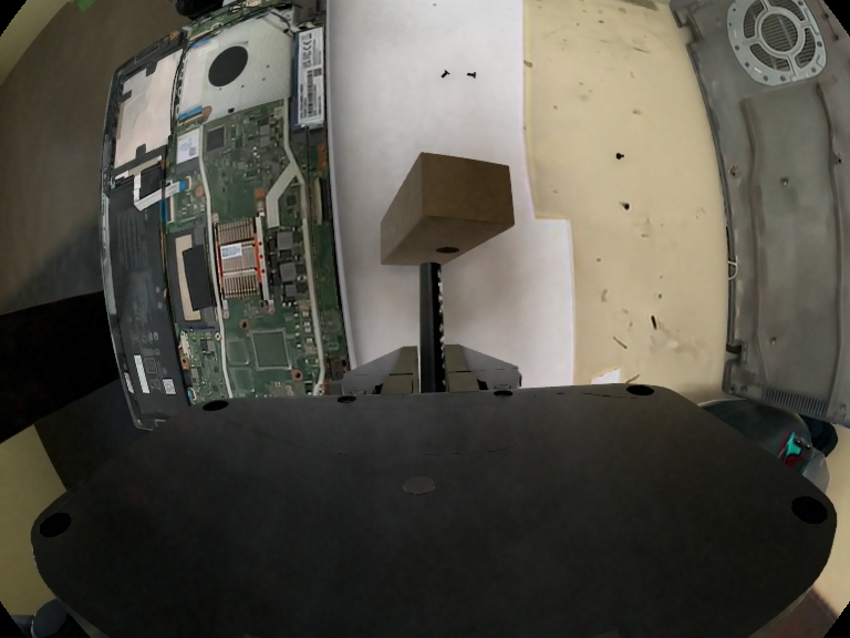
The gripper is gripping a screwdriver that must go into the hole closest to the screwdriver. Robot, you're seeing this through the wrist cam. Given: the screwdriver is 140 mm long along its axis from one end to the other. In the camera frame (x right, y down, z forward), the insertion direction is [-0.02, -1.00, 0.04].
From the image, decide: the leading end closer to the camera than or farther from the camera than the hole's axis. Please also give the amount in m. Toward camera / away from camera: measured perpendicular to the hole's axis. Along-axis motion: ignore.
0.0018 m closer
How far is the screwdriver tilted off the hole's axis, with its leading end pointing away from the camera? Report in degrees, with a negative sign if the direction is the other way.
+5
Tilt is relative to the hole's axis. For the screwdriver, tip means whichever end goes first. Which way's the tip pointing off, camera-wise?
Away from the camera.
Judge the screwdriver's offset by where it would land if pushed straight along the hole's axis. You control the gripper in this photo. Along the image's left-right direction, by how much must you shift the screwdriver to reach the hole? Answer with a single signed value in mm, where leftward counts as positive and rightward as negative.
-7.6 mm
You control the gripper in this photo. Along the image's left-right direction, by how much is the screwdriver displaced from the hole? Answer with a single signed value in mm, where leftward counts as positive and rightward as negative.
+7.6 mm
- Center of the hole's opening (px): [447, 250]
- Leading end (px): [430, 265]
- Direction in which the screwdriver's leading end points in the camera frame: [-0.03, -0.99, 0.13]
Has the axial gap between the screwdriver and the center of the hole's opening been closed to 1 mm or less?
No
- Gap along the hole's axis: 0.0068 m
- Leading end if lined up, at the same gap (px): [448, 265]
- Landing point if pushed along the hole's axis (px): [430, 249]
